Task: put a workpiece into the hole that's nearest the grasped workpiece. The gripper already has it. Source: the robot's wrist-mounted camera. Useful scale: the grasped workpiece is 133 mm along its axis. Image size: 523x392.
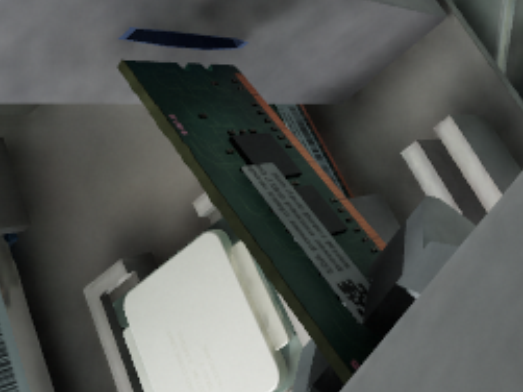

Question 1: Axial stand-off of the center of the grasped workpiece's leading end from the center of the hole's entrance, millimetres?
4.0 mm
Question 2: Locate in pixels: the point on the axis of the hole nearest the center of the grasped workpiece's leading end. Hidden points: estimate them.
(198, 59)
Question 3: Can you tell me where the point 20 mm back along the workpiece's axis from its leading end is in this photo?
(244, 146)
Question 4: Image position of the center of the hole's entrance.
(189, 41)
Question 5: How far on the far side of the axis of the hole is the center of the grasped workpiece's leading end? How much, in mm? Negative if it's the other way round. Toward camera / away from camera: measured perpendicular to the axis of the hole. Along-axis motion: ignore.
-1.1
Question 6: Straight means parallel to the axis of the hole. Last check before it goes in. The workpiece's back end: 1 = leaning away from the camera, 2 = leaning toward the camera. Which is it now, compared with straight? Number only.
2
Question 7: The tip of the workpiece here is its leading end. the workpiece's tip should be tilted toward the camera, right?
yes
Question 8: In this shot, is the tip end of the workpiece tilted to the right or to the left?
It's tilted to the left.
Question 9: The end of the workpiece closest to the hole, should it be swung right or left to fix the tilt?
It should be swung right.
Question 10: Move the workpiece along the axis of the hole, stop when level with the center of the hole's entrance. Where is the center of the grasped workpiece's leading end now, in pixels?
(172, 47)
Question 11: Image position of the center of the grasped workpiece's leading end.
(180, 65)
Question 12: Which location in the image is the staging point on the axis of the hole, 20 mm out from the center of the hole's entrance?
(236, 134)
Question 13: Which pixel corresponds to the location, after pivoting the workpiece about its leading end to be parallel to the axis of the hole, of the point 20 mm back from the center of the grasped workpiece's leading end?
(228, 163)
